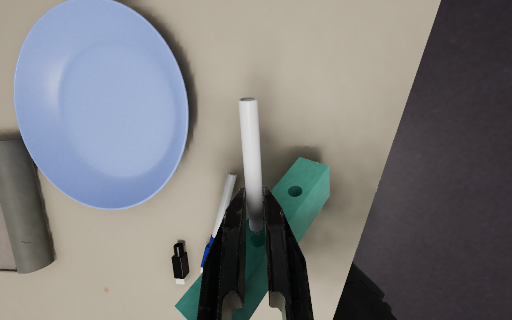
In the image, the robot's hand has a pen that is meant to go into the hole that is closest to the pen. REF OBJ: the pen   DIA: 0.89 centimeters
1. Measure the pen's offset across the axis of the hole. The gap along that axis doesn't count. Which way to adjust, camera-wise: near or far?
Near.
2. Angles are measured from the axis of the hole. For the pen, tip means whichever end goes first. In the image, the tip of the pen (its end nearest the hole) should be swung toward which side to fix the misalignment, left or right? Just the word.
right
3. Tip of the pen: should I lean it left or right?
Right.
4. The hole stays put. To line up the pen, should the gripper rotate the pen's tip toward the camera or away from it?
Rotate the tip 11° away from the camera.
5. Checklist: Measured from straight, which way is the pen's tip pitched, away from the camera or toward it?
The tip is pitched 11° toward the camera.
